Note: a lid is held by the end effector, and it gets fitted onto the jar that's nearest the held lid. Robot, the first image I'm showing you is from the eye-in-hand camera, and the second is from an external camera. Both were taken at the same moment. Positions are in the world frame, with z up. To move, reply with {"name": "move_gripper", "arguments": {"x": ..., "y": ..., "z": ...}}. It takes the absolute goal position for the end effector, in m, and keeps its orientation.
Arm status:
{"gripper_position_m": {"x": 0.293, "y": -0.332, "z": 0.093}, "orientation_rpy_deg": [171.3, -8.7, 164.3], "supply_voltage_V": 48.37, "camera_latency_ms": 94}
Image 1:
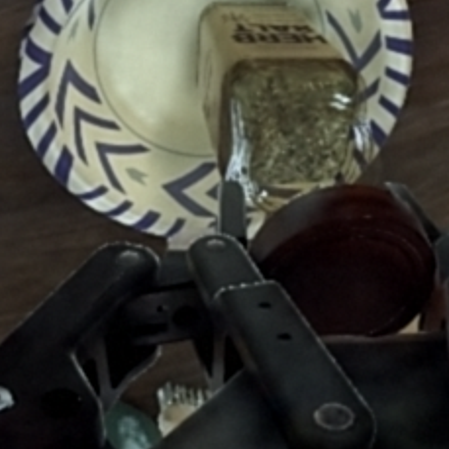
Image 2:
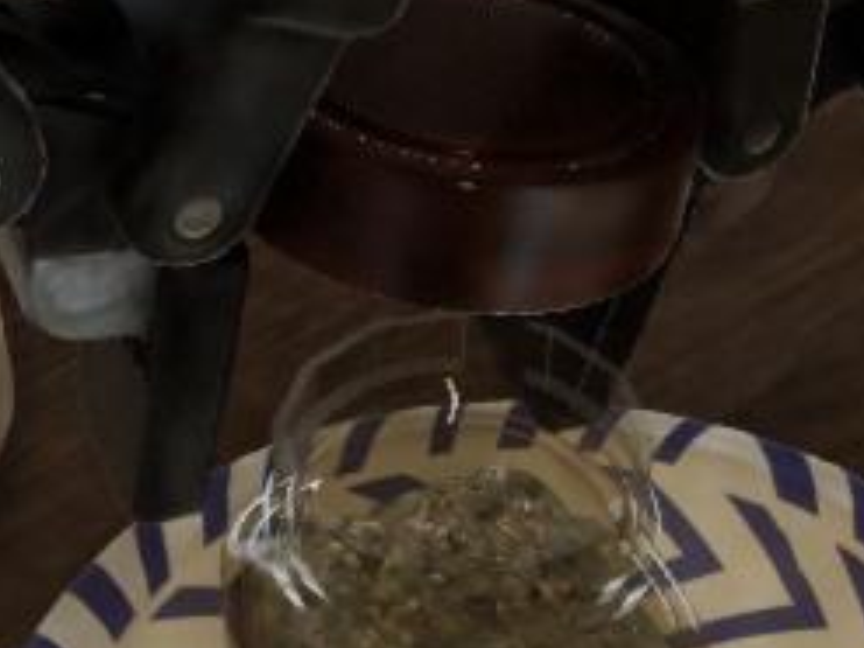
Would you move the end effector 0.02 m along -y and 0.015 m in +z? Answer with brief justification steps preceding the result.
Now at {"x": 0.293, "y": -0.332, "z": 0.093}
Move by {"x": 0.000, "y": -0.020, "z": 0.015}
x: 0.293 + 0.000 = 0.293
y: -0.332 - 0.020 = -0.352
z: 0.093 + 0.015 = 0.108
=> {"name": "move_gripper", "arguments": {"x": 0.293, "y": -0.352, "z": 0.108}}
